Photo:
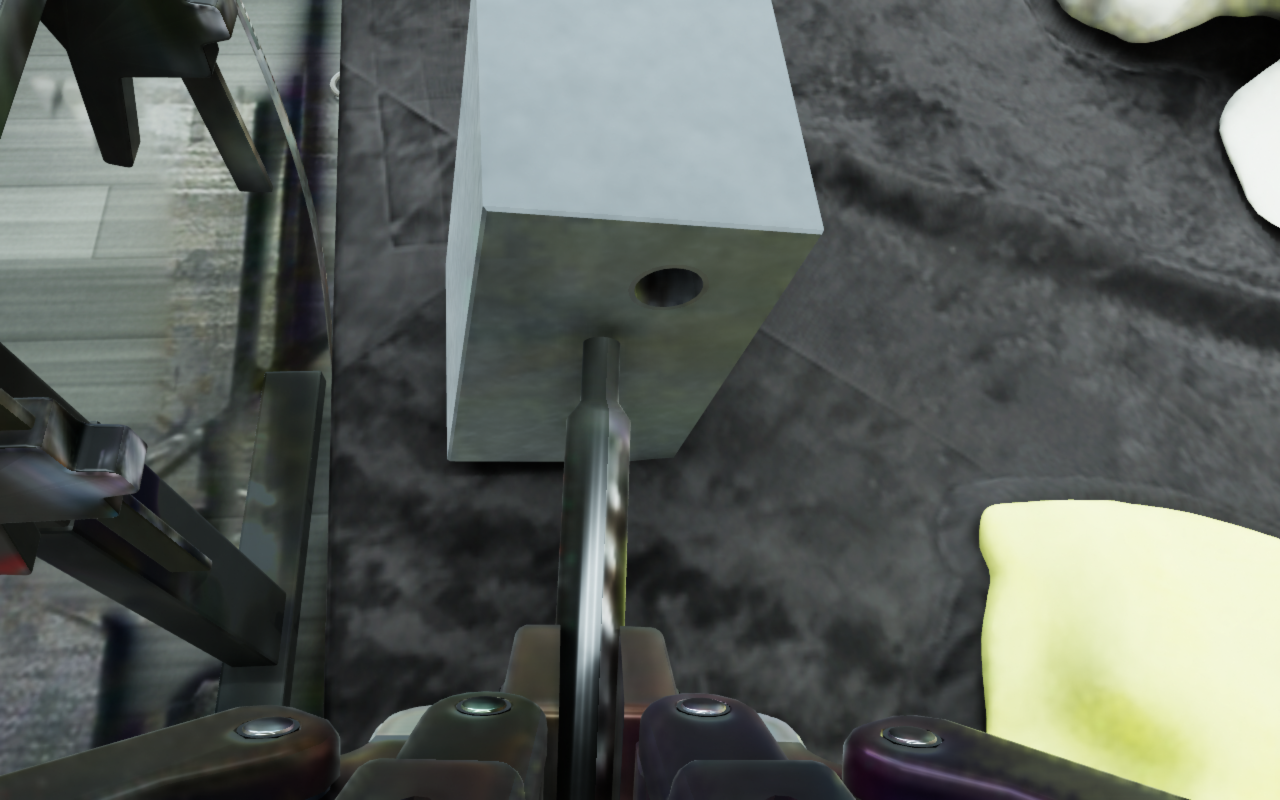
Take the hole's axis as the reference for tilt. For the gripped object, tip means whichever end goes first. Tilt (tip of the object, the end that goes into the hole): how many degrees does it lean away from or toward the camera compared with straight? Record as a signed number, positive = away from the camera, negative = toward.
-7°
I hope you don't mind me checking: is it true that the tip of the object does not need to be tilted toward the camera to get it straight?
Yes
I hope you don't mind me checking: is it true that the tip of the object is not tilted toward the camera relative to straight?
No
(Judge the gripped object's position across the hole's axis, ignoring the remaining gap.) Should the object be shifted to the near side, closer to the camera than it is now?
Yes
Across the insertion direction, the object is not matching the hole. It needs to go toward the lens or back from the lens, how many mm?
Toward the lens, 9.0 mm.
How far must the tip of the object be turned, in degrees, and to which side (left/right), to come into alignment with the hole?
7 degrees, left
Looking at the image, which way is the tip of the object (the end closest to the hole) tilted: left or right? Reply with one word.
right
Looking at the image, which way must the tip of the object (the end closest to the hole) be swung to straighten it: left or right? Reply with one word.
left
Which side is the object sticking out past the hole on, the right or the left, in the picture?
left
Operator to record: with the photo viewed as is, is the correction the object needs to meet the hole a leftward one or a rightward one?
Rightward
